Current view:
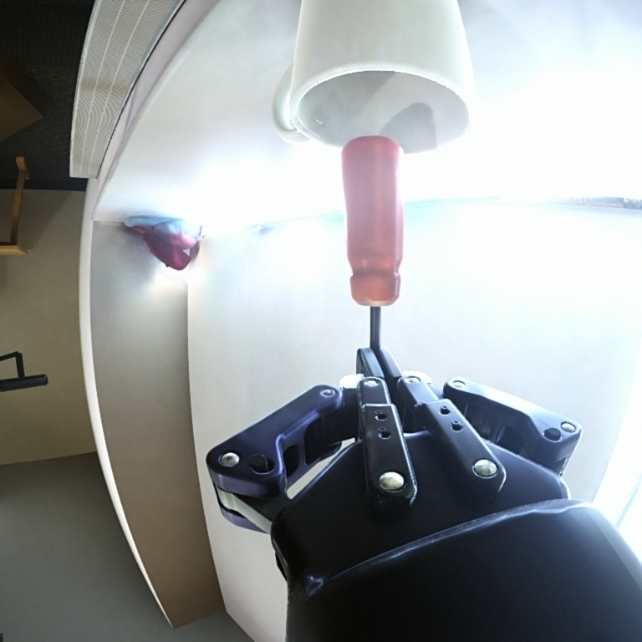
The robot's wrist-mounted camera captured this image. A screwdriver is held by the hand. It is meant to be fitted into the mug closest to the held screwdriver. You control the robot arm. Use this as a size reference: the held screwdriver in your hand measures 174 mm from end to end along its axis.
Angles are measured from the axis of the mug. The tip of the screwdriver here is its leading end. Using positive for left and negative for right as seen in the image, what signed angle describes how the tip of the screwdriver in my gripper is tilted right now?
4°
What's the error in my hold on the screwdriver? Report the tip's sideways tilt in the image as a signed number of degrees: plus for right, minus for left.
-4°
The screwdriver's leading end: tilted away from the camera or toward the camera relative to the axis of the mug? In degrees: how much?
1° toward
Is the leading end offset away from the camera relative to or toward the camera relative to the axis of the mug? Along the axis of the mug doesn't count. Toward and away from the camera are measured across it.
Away
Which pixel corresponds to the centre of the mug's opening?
[383, 121]
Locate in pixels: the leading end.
[371, 145]
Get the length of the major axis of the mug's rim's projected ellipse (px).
174
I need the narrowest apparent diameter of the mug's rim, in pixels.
83
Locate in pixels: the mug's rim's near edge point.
[385, 70]
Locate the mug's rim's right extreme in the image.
[467, 129]
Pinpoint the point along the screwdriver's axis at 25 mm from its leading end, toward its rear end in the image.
[373, 188]
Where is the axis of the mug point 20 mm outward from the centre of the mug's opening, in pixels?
[383, 157]
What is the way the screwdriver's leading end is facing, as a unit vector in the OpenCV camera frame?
[-0.02, -0.99, -0.12]
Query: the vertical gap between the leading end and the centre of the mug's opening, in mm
4.8
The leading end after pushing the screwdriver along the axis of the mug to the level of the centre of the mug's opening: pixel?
[371, 138]
